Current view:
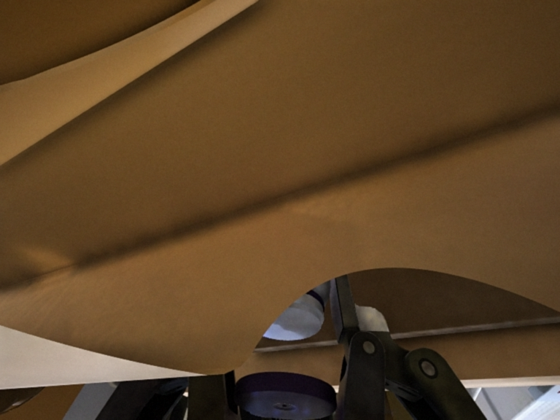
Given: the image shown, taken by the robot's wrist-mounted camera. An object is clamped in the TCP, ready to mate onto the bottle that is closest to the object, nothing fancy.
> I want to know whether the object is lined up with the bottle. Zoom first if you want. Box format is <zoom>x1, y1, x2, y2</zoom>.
<zoom>200, 260, 360, 420</zoom>
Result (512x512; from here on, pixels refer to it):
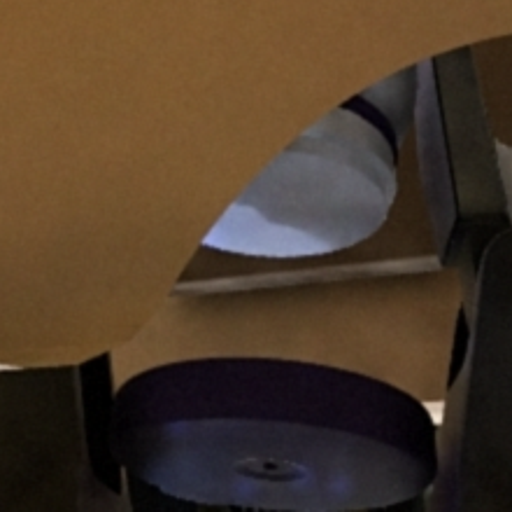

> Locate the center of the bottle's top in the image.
[269, 209]

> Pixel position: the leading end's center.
[269, 417]

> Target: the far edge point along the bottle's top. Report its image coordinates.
[268, 258]

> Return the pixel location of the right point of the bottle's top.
[389, 216]

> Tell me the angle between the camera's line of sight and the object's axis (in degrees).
76.2°

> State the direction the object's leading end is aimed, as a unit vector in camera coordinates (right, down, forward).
[0.06, -0.56, 0.82]

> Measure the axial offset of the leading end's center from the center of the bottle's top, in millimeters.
22.8 mm

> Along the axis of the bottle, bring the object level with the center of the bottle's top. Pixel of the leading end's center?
[274, 219]

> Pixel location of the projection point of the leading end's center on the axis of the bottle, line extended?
[262, 409]

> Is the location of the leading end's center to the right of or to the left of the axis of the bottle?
right

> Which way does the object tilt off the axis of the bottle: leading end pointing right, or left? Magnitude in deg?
right, 0.4°

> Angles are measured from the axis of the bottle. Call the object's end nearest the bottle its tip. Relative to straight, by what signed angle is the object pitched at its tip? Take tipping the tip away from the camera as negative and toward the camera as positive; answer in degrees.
-2.7°

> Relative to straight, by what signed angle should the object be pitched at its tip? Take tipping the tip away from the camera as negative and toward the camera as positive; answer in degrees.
+2.7°

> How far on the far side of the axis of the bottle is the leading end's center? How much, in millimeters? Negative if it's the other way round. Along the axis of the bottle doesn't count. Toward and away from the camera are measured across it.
3.1

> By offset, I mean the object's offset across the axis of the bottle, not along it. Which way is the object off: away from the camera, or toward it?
away

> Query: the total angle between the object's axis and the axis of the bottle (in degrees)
2.7°
